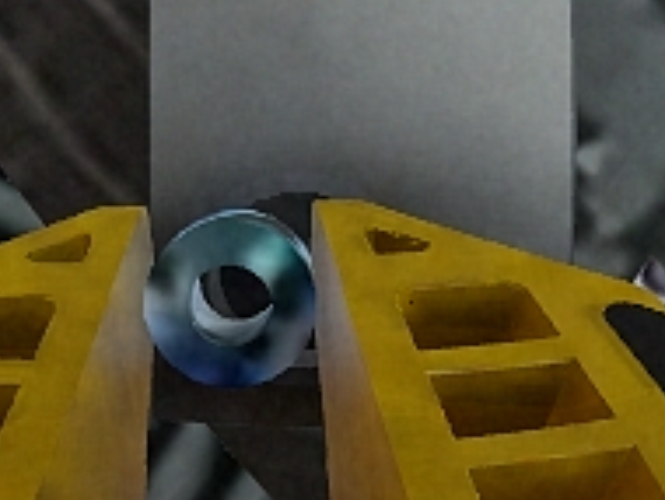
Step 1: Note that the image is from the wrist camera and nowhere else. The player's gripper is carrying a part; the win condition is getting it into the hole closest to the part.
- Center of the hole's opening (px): [298, 282]
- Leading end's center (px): [238, 283]
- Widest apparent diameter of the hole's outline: 184 px
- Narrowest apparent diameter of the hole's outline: 174 px
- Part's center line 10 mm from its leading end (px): [232, 300]
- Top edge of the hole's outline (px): [299, 191]
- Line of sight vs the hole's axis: 14.1°
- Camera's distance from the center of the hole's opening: 11.5 cm
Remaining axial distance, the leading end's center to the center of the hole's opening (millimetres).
Unclear when looking along the axis: roughly 4 to 16 mm. A look from the side would help.
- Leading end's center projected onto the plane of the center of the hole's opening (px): [248, 268]
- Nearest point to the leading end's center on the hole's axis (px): [292, 298]
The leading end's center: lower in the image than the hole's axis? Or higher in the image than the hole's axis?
Higher
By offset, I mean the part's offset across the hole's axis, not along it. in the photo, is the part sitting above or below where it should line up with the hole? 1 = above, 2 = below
1
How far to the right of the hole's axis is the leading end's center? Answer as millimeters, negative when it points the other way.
-6.3
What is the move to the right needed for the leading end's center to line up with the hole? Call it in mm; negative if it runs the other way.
+6.3
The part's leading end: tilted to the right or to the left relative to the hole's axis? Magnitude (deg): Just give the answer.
4.6° left
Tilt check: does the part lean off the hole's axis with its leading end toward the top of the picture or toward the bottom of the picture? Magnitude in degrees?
2.7° down
